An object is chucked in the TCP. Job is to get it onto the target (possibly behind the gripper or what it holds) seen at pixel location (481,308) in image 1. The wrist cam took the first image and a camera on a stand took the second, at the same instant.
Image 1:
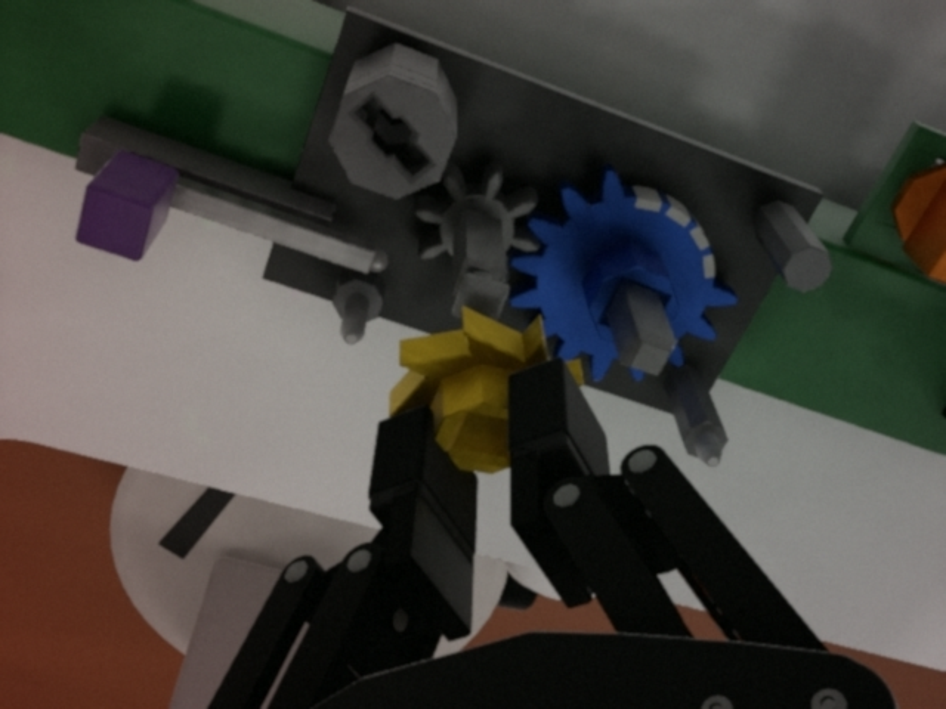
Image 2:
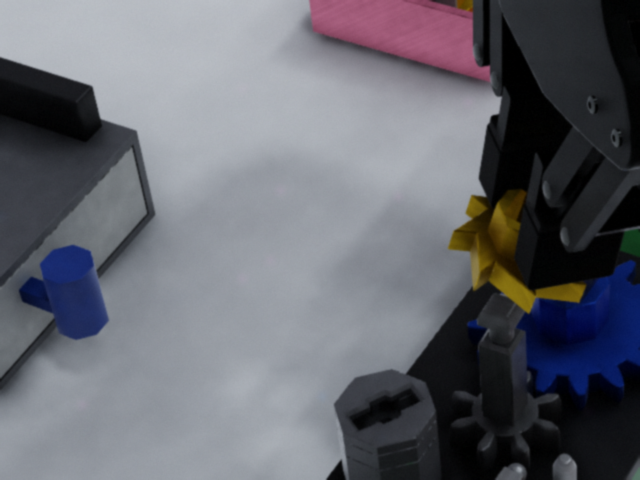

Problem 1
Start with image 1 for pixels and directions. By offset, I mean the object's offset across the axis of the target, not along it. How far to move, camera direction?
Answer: 5 mm toward the camera.
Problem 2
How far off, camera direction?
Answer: 5 mm too far from the camera.
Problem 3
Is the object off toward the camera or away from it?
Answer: away
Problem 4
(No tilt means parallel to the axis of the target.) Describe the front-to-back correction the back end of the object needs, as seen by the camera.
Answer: Leaning toward the camera
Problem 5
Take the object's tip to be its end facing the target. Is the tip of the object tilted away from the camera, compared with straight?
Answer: No
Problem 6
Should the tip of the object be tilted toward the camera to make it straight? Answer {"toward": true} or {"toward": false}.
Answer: {"toward": false}
